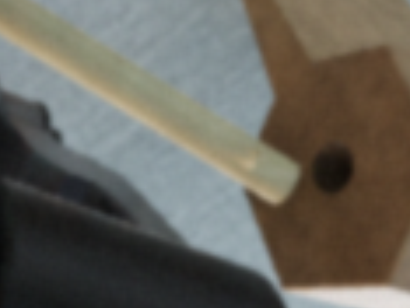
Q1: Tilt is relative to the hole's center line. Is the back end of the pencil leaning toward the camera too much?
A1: No
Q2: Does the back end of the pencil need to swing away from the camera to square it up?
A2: No
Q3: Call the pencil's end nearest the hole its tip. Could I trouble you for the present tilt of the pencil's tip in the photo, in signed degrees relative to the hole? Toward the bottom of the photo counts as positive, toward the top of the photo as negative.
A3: +15.8°
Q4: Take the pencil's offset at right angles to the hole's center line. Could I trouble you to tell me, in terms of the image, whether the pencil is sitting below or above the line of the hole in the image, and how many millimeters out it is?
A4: Below, 4.6 mm
